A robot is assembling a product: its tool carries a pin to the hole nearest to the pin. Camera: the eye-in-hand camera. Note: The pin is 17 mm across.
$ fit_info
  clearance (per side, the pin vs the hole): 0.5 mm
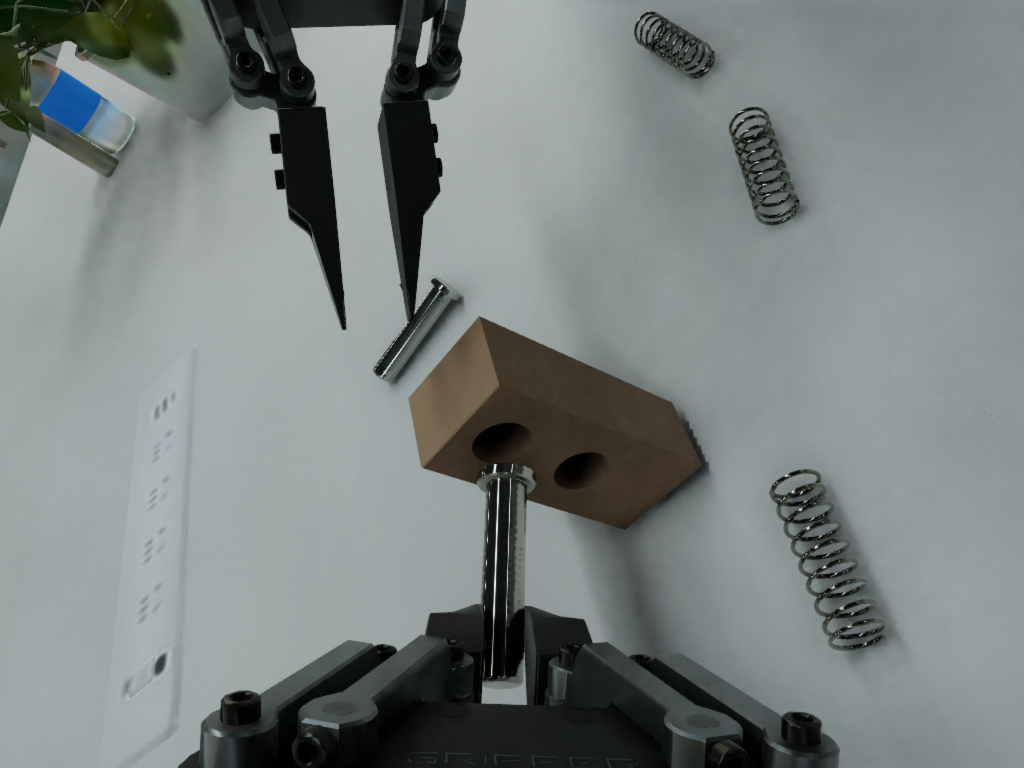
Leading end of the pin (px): [506, 474]
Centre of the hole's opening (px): [502, 443]
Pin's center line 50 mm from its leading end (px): [501, 651]
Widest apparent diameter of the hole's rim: 61 px
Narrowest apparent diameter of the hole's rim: 39 px
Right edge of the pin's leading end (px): [536, 473]
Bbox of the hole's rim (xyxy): [472, 422, 531, 463]
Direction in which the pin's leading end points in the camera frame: [0.03, -0.86, 0.51]
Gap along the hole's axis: 10.1 mm
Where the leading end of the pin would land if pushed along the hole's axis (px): [499, 448]
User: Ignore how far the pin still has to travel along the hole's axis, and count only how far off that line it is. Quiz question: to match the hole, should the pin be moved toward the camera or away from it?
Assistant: Toward it
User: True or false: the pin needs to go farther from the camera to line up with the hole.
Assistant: False
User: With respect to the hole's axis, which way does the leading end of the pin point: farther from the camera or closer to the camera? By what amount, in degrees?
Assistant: Closer, 11°
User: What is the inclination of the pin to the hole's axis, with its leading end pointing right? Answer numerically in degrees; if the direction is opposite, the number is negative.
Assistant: 16
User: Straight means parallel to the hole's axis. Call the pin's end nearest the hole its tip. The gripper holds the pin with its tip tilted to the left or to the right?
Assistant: The tip is tilted to the right.
